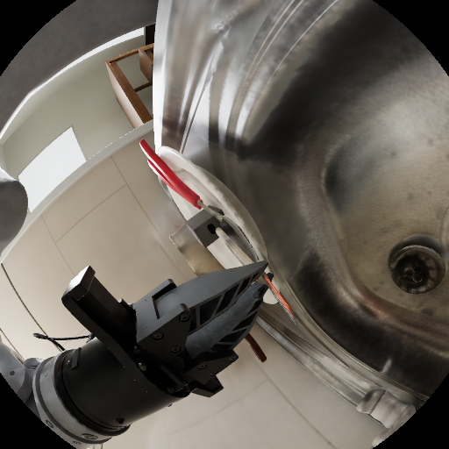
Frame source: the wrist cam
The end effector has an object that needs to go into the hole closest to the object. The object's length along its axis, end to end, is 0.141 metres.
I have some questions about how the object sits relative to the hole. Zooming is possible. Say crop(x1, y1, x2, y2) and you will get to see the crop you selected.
crop(180, 170, 280, 270)
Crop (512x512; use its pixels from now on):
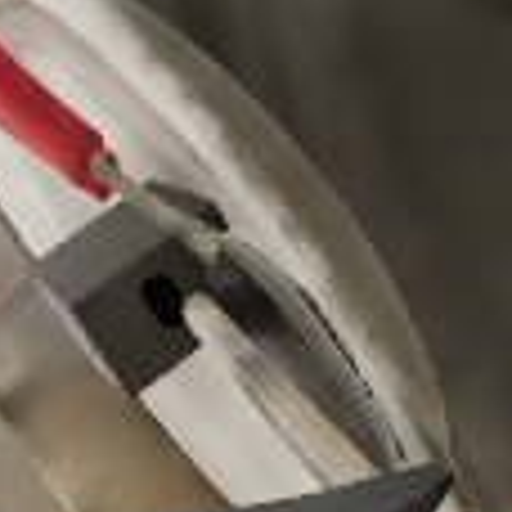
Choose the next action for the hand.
Swing the object's back end 10° right, pivoting on its leading end. Shift the object 1.1 mm left and 1.7 mm down in the image. Then push it straight in.
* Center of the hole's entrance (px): (165, 301)
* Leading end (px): (203, 317)
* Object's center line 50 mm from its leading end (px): (281, 408)
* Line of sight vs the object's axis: 25°
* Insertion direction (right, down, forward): [-0.45, -0.25, 0.86]
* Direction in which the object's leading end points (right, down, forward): [-0.29, -0.28, 0.91]
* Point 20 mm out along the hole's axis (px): (201, 326)
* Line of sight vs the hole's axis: 29°
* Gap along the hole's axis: 18.9 mm
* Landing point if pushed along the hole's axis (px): (170, 294)
